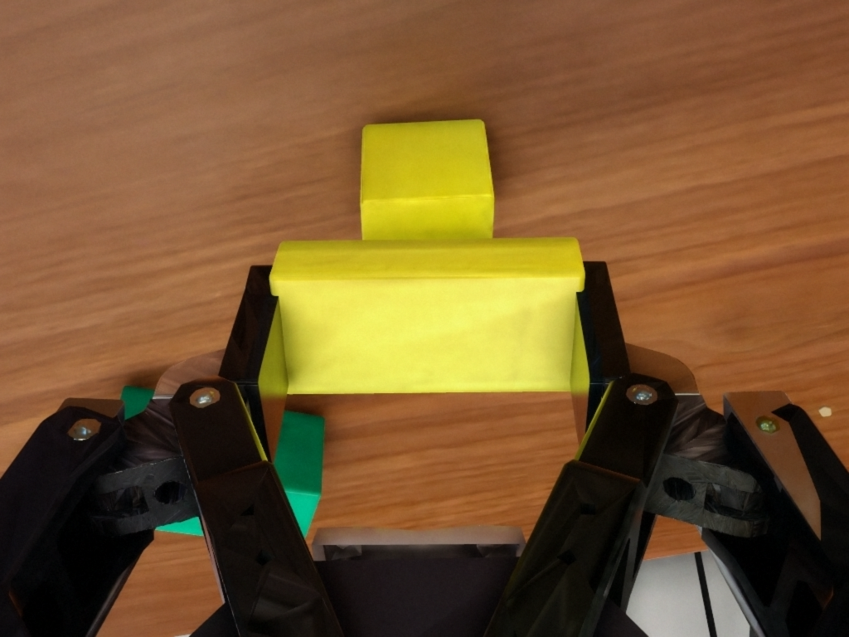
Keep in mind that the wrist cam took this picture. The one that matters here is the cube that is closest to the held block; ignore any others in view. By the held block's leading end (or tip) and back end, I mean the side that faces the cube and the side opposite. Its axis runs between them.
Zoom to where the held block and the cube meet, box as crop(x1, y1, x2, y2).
crop(260, 80, 710, 530)
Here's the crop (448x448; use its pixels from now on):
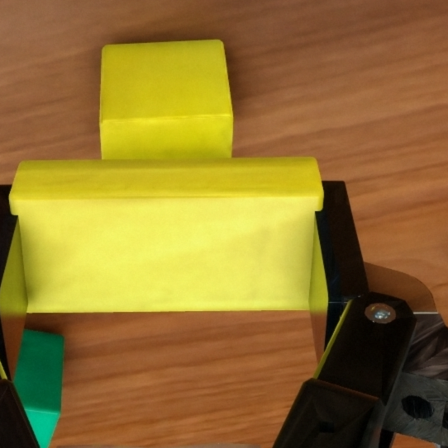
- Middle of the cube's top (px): [166, 169]

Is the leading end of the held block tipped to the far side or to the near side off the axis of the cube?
Far side

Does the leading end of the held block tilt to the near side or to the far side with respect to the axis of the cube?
Far side
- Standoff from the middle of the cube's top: 15.5 mm
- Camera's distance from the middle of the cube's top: 21.3 cm

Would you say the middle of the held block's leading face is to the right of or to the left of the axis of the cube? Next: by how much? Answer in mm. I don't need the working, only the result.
Left, 0.2 mm
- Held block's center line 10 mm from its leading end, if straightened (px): [170, 250]
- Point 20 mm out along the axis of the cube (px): [170, 231]

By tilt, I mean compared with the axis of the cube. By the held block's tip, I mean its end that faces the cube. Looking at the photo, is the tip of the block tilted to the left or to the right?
To the right.
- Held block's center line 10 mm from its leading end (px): [167, 242]
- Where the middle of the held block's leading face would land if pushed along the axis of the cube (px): [165, 169]

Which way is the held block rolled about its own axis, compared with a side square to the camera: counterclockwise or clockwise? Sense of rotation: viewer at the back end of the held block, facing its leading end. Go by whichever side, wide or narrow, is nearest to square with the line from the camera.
Counterclockwise

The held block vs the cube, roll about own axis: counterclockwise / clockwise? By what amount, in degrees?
Clockwise, 1 degree
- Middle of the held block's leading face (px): [168, 216]
